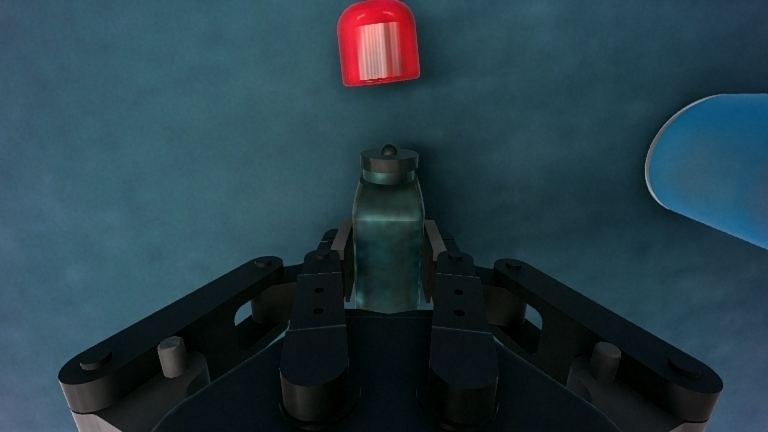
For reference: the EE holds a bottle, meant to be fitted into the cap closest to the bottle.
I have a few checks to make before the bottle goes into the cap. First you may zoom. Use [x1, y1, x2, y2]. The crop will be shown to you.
[180, 0, 540, 360]
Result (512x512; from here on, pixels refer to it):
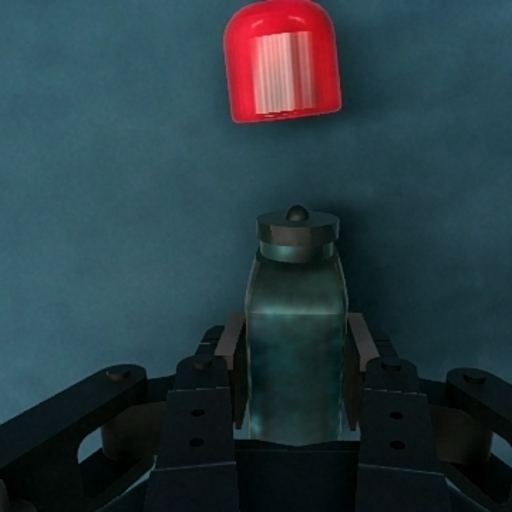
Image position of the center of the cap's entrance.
[287, 116]
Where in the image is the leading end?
[297, 204]
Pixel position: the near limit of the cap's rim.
[287, 118]
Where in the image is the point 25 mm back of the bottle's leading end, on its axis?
[296, 288]
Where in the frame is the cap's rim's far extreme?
[287, 115]
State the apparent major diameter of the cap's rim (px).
94
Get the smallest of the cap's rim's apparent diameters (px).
2
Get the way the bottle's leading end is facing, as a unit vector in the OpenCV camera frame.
[0.01, -0.93, -0.38]
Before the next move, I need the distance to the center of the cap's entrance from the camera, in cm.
13.5 cm
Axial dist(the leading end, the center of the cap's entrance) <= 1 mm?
no
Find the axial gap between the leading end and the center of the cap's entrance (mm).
23.1
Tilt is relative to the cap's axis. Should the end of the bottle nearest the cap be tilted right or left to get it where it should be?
left
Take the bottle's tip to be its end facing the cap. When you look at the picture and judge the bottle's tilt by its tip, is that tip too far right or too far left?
The tip is too far right.
